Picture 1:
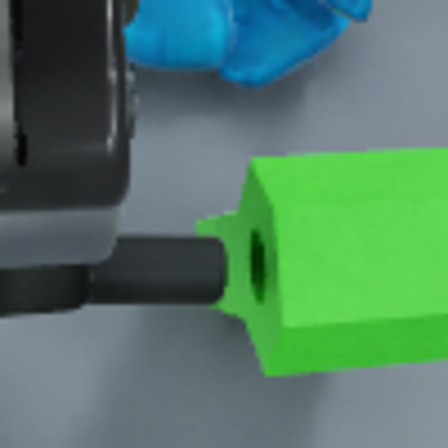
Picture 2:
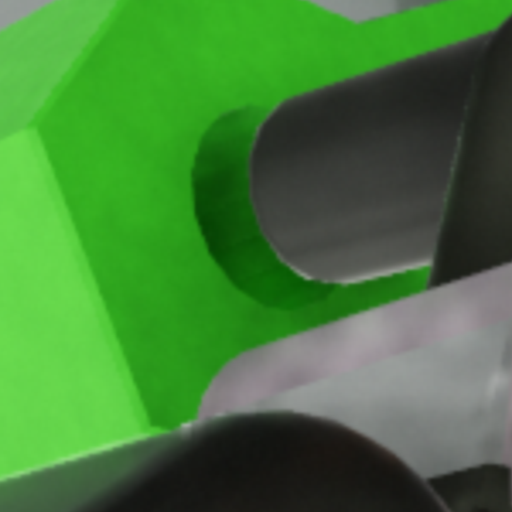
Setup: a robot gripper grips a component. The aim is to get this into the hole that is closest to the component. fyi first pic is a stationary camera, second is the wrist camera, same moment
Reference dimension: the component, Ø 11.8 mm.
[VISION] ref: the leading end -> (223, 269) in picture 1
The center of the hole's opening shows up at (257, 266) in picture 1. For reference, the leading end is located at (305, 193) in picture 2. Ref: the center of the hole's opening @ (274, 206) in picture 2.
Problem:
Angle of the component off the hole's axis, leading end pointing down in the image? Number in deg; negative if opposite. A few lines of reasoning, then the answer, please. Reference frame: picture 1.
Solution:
Leading end at (223, 269)
10 mm back along its center line: (165, 269)
If it were straight, that would be at (165, 273)
The difference has a component of 4.4 px up in the image
At about 5.93 px/mm, that's 4.4 / 5.93 = 0.7 mm
Its back end leans asin(0.7 / 10) = 4° that way, so its leading end points down in the image
=> 4

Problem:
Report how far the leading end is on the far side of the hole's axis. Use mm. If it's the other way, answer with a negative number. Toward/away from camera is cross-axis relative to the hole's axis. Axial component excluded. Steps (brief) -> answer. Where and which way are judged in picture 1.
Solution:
Picture 1: leading end at (223, 269), hole at (257, 266)
Picture 2: leading end at (305, 193), hole at (274, 206)
Let g be the gap along the axis, d the offset away from picture 1's camera, and s the offset downward in picture 1
s ≈ 0.1 mm
In picture 1 it looks 5.9 mm out along the axis: 0.98 g + 0.21 d = 5.9
In picture 2 it looks 2.1 mm out along the axis: 0.72 g + 0.7 d - 0.02 s = 2.1
Solving: g = 6.9 mm, d = -4.1 mm
=> -4.1
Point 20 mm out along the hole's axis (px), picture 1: (144, 274)
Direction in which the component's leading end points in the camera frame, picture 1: [0.98, 0.03, 0.20]
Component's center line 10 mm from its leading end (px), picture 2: (425, 159)
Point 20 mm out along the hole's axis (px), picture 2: (502, 115)
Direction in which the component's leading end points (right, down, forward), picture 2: [-0.74, 0.24, 0.63]
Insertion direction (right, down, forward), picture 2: [-0.73, 0.31, 0.61]
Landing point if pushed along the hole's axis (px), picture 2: (231, 223)
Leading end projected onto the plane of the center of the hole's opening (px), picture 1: (262, 266)
